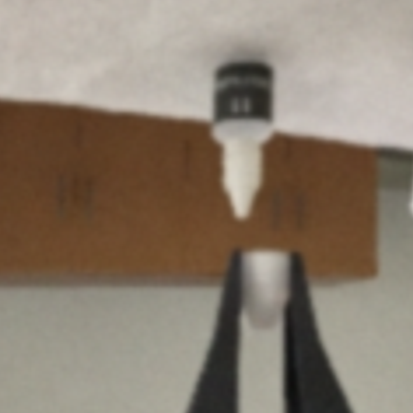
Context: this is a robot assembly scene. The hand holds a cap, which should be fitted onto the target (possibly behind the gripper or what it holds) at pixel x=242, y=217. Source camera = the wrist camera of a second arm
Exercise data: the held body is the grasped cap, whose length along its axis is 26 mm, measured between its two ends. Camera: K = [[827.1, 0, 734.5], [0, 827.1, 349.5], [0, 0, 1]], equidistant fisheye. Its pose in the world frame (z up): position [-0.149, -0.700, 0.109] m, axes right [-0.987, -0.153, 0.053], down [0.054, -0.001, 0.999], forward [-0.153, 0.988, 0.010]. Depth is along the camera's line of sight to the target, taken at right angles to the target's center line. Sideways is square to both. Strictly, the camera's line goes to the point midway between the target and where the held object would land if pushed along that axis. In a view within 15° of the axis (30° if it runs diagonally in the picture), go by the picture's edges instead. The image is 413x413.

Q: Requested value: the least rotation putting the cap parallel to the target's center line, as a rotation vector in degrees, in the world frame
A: [-1, -1, 0]

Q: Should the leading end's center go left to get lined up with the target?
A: yes

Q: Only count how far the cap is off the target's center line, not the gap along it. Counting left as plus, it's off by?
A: -7.8 mm

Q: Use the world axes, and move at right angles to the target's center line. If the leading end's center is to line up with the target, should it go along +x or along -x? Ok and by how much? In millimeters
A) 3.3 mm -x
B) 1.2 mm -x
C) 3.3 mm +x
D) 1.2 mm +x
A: C

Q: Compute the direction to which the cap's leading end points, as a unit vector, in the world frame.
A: [-0.01, 0.02, -1.00]

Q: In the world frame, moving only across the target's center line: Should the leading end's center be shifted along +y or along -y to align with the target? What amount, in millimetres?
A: Can't tell exactly from this view: somewhere between 15.0 mm -y and 3.0 mm -y. I'd look again from closer, or from another side.

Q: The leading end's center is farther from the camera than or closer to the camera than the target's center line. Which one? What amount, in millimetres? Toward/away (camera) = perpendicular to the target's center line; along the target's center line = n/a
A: Unclear from this view: probably between 3.0 mm farther and 31.0 mm farther. A closer look or another angle would help.

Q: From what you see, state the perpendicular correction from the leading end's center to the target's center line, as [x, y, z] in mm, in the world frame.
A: [3.3, -11.7, 0.0]
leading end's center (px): (263, 255)
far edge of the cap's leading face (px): (263, 258)
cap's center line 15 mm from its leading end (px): (263, 297)
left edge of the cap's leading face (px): (237, 255)
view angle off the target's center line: 80°
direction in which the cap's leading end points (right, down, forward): [-0.05, -1.00, 0.01]
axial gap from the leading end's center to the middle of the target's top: 11.9 mm
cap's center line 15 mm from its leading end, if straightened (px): (264, 297)
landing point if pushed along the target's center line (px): (263, 221)
